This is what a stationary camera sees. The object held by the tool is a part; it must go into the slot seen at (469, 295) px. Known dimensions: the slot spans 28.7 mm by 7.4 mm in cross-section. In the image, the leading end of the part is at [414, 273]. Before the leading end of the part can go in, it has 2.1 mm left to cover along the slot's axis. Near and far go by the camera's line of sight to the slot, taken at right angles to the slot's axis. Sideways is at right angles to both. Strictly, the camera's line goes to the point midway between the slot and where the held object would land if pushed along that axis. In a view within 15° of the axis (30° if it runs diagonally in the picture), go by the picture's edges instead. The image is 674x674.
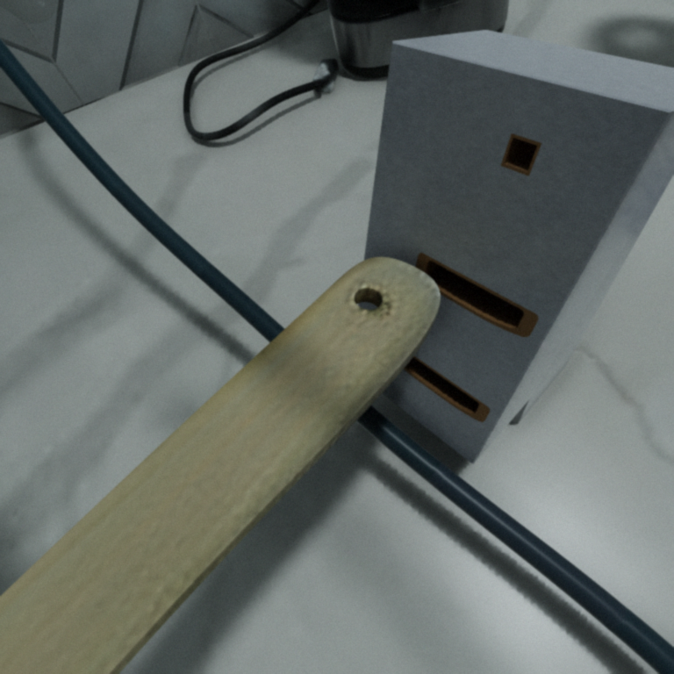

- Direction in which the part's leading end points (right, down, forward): [0.61, -0.63, 0.47]
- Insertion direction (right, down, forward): [0.71, -0.46, 0.54]
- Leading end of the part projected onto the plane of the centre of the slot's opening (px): [419, 270]
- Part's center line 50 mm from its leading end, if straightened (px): [273, 360]
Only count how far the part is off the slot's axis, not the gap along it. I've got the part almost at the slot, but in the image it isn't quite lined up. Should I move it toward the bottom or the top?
bottom
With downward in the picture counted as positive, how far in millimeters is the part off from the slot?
-13.3 mm
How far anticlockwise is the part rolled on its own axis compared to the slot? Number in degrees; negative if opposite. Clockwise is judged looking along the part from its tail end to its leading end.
-6
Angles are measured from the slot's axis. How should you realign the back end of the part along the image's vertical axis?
Tilt it up
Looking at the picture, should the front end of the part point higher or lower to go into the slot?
lower
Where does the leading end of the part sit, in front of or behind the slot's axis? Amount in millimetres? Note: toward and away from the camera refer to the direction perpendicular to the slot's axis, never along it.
Behind, 9.7 mm
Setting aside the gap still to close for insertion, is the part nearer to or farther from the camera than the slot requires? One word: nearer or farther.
farther
